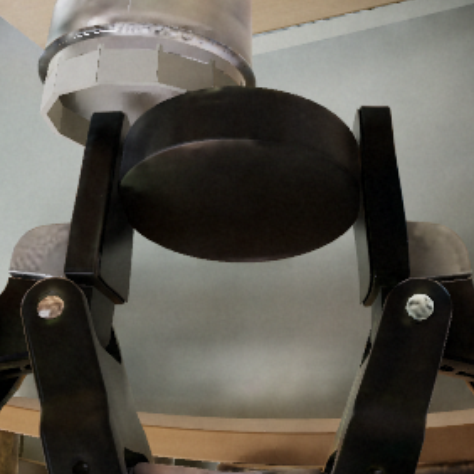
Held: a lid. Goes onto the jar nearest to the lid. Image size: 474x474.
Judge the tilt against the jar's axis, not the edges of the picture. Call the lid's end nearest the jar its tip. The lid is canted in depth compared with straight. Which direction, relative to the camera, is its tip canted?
Away from the camera

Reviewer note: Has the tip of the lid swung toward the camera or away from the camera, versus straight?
The tip has swung 14° away from the camera.

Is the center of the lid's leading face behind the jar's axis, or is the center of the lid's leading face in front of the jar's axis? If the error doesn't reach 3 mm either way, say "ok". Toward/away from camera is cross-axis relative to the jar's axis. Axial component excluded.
ok

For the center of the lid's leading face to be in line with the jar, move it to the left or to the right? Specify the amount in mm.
left, 21.5 mm

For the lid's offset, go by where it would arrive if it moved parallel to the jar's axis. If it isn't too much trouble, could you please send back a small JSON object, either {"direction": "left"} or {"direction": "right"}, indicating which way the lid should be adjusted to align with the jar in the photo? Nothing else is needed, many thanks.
{"direction": "left"}

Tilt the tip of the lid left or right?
Left

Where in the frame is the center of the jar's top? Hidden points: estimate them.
(141, 127)

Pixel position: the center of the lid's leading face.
(241, 162)

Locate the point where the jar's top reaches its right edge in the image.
(243, 132)

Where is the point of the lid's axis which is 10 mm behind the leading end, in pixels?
(240, 202)

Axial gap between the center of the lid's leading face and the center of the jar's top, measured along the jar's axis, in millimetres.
6.5 mm

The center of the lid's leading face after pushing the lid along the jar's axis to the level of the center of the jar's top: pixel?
(241, 134)
